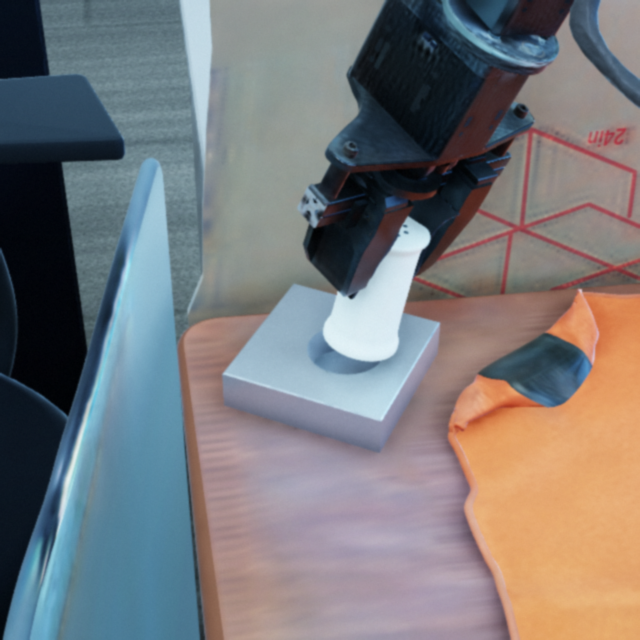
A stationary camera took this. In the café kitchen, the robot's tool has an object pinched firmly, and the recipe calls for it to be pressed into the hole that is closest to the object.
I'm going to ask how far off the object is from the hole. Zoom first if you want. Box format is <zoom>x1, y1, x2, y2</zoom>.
<zoom>280, 250, 470, 440</zoom>
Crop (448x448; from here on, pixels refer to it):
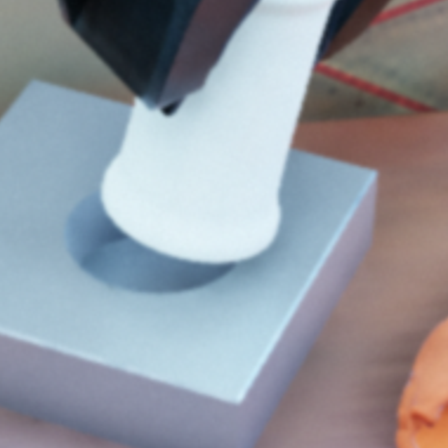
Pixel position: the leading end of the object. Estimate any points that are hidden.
(188, 212)
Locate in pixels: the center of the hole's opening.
(155, 234)
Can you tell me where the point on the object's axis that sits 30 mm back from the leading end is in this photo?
(231, 53)
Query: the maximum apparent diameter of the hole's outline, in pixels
183 px
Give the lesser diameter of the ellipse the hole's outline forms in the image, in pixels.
114 px
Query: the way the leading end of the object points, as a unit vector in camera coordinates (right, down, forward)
[-0.20, 0.82, 0.53]
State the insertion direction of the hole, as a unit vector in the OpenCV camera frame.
[-0.01, 0.79, 0.61]
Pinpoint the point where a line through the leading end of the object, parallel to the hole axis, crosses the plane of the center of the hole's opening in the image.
(186, 249)
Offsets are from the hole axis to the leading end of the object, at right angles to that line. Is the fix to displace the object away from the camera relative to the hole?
Yes
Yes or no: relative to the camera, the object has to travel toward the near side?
No
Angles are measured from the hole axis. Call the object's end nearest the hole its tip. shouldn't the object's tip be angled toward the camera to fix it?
no
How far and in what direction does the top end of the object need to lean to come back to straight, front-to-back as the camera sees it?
5° toward the camera
